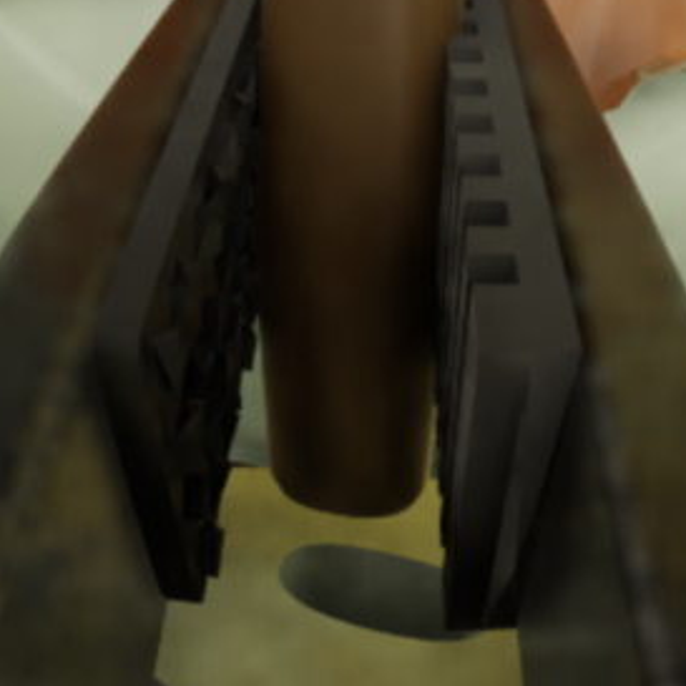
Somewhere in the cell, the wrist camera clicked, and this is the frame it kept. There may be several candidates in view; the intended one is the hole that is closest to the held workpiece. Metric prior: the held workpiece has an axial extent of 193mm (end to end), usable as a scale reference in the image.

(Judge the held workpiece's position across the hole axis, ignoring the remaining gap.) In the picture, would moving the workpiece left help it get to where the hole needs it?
No
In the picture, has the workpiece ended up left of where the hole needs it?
Yes
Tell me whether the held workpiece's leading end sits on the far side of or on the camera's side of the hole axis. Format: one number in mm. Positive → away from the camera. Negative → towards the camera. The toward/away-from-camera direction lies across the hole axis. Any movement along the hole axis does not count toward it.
1
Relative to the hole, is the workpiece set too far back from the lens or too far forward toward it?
Too far back from the lens, 1 mm.
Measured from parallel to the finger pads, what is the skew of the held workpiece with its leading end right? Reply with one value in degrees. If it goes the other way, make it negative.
-1
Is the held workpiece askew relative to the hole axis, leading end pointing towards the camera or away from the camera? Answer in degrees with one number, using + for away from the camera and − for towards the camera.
21
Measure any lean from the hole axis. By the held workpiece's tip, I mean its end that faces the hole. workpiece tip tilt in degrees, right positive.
8
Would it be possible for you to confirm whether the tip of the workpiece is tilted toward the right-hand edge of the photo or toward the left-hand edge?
It is tilted toward the right-hand edge.
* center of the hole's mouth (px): (387, 590)
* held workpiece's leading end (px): (349, 493)
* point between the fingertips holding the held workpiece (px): (361, 110)
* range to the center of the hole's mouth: 8.4 cm
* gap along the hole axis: 8 mm
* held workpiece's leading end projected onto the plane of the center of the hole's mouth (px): (330, 571)
